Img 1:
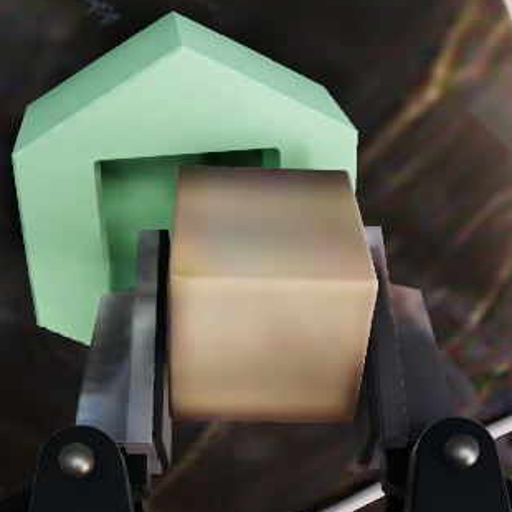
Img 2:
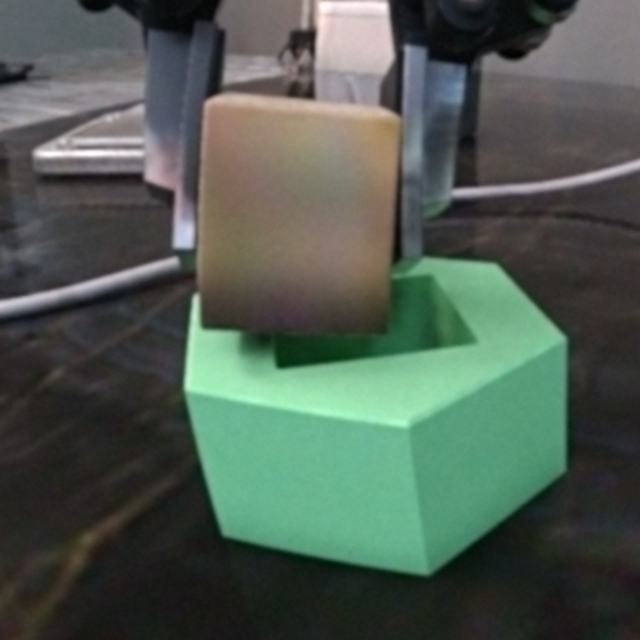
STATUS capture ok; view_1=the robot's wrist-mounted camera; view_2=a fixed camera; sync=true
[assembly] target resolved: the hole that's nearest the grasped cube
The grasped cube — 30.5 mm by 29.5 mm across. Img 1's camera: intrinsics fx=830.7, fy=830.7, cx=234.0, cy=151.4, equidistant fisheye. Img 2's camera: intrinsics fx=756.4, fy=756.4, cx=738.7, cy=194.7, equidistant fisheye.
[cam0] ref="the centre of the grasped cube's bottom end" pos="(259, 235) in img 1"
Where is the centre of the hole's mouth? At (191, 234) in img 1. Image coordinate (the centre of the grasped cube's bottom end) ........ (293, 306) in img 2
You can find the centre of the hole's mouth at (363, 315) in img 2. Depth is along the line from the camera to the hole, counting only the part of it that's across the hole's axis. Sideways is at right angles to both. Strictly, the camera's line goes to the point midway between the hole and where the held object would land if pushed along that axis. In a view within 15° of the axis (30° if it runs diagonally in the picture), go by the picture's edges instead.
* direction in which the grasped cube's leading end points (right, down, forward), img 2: [-0.14, 0.99, 0.10]
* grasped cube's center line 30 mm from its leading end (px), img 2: (302, 127)
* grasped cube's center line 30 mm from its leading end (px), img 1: (266, 341)
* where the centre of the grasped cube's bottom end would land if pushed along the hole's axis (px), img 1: (256, 227)
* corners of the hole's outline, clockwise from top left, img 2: (266, 290), (432, 273), (480, 343), (275, 370)

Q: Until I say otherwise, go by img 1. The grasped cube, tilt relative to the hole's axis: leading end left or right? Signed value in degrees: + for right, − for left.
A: 8
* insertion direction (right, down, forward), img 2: [-0.10, 0.96, 0.25]
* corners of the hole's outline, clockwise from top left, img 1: (93, 160), (280, 147), (280, 300), (109, 314)
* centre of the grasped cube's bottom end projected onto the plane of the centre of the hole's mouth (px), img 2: (295, 324)
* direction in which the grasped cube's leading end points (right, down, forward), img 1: [-0.01, -0.47, 0.88]

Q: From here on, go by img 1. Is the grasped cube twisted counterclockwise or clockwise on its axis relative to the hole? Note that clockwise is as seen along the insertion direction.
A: clockwise

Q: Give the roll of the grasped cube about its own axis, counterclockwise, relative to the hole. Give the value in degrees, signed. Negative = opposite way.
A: -3

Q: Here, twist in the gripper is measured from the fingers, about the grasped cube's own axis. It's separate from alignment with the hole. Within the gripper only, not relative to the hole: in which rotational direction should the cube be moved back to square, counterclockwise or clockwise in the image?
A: Counterclockwise

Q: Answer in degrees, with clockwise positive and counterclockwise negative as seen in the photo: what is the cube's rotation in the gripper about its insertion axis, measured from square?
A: +3°

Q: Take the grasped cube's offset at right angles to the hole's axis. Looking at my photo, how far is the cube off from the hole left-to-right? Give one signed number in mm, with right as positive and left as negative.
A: +12 mm
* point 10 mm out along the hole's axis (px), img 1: (196, 260)

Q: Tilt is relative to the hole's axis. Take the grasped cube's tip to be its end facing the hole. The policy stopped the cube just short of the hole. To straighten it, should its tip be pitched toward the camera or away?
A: Its tip should be pitched away from the camera.
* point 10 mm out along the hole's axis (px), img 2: (359, 262)

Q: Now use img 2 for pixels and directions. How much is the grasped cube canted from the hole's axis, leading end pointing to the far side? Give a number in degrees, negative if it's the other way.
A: -6

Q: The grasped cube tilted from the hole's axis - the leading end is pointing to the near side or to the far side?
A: near side
